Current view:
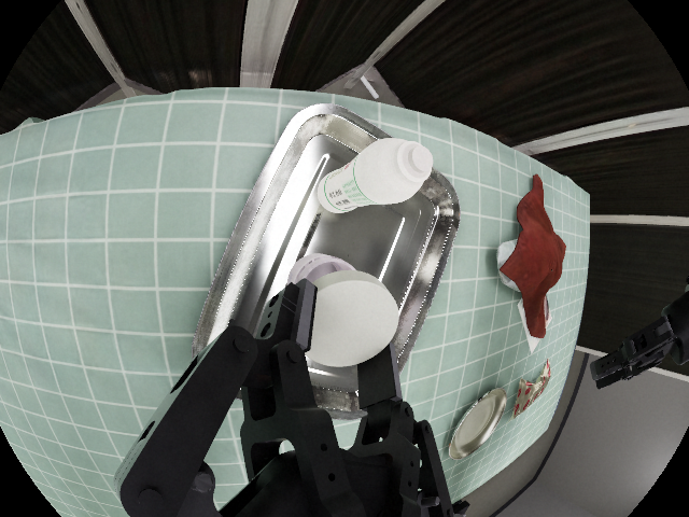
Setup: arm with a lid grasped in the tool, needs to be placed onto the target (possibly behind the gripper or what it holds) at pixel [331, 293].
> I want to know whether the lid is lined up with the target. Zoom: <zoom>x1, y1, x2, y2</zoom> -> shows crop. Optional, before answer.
<zoom>250, 200, 440, 390</zoom>
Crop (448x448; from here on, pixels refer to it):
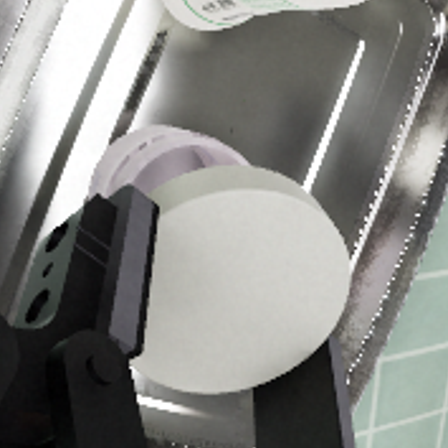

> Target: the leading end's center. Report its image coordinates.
[221, 273]

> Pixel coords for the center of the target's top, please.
[193, 219]

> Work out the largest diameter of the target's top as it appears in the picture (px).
160 px

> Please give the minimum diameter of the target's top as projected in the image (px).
147 px

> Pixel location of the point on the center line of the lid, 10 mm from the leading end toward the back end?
[231, 300]

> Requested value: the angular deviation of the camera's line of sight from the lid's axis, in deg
37°

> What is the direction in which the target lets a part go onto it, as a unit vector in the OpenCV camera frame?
[-0.37, -0.08, 0.93]

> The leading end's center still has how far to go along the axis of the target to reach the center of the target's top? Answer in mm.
38.8 mm

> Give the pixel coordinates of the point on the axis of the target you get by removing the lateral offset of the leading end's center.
[249, 254]

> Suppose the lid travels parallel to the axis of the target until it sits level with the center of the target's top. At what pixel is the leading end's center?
[169, 234]

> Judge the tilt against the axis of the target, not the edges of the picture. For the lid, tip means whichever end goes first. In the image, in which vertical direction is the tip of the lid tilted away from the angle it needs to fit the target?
Up

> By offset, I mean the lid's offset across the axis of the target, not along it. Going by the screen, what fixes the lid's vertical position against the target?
Bring it higher

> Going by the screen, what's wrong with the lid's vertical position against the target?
It's low

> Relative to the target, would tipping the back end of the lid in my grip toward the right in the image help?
Yes

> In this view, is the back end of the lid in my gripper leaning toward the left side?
Yes
